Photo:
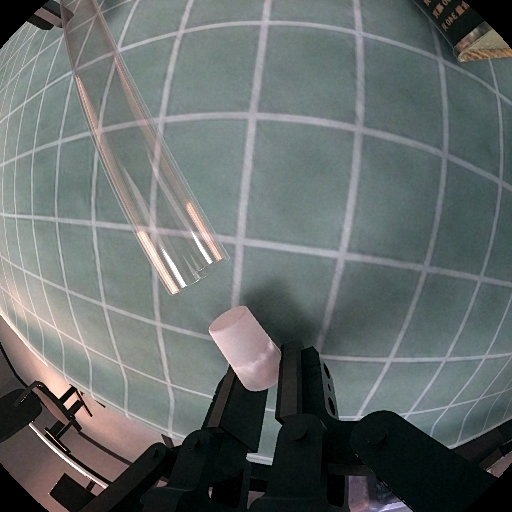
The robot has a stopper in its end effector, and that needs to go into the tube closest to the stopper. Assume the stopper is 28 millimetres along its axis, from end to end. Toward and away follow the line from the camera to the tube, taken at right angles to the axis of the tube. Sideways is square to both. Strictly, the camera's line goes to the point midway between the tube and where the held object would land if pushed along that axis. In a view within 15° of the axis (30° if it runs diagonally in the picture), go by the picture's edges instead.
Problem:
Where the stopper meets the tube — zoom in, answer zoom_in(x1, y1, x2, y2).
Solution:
zoom_in(130, 220, 330, 420)
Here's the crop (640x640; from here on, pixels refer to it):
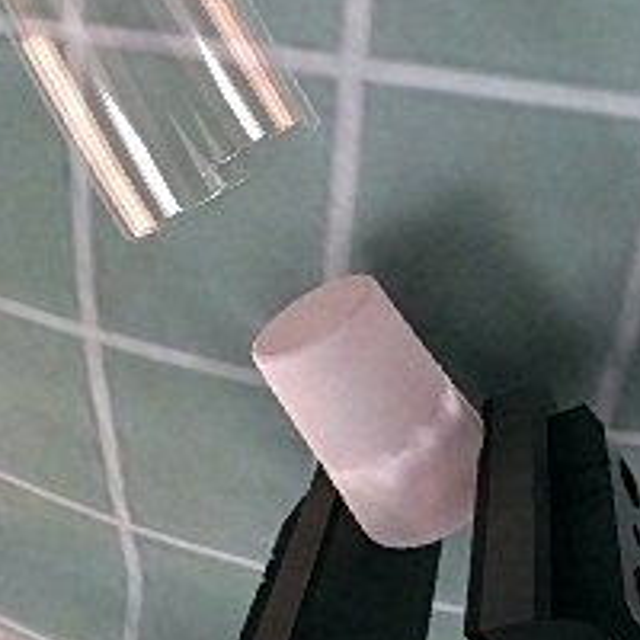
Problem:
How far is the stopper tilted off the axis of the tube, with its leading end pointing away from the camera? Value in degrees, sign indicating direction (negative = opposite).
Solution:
1.1
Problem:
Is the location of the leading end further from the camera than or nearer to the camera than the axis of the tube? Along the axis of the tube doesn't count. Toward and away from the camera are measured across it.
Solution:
further
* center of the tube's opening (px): [223, 179]
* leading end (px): [310, 313]
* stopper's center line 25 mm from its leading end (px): [422, 473]
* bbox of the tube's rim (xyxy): [137, 126, 311, 236]
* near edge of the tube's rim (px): [230, 192]
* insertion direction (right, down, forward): [-0.49, -0.86, -0.16]
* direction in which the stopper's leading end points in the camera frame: [-0.50, -0.86, -0.15]
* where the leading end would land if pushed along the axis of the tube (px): [217, 167]
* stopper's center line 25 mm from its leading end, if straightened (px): [421, 471]
